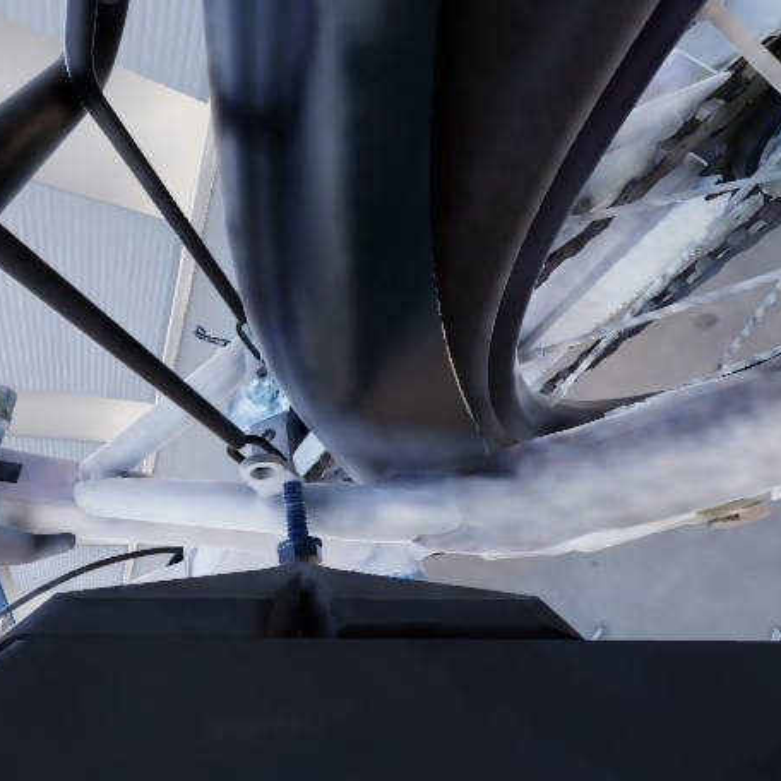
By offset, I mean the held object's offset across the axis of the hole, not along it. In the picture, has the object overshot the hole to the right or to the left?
It has overshot to the right.
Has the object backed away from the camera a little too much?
Yes
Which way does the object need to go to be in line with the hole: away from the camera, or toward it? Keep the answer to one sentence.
It needs to go toward the camera.
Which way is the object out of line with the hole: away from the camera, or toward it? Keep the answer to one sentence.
It is out of line away from the camera.
